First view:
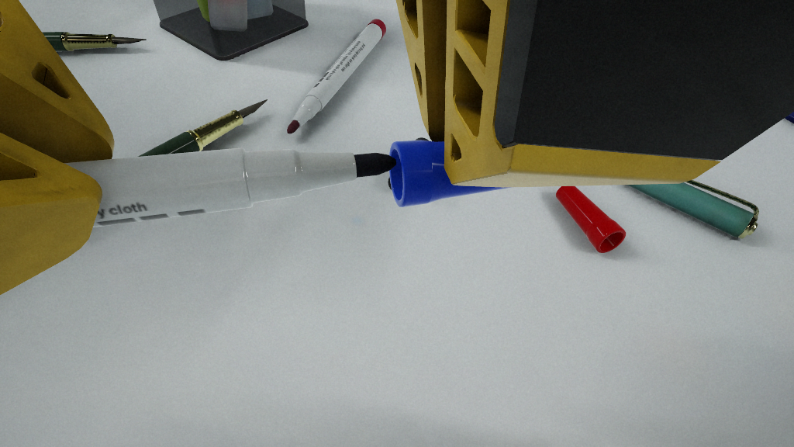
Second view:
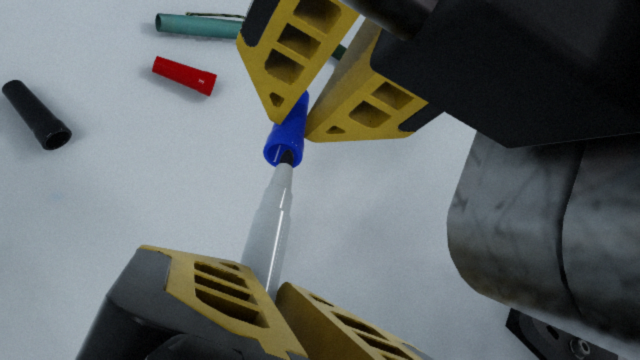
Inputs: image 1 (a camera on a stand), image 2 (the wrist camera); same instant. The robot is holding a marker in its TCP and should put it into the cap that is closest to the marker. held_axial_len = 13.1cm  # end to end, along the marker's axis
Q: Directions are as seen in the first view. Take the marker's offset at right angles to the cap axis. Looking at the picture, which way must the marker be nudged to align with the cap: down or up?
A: Down

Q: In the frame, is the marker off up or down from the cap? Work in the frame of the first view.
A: up

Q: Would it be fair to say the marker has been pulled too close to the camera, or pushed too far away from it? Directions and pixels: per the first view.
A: pulled
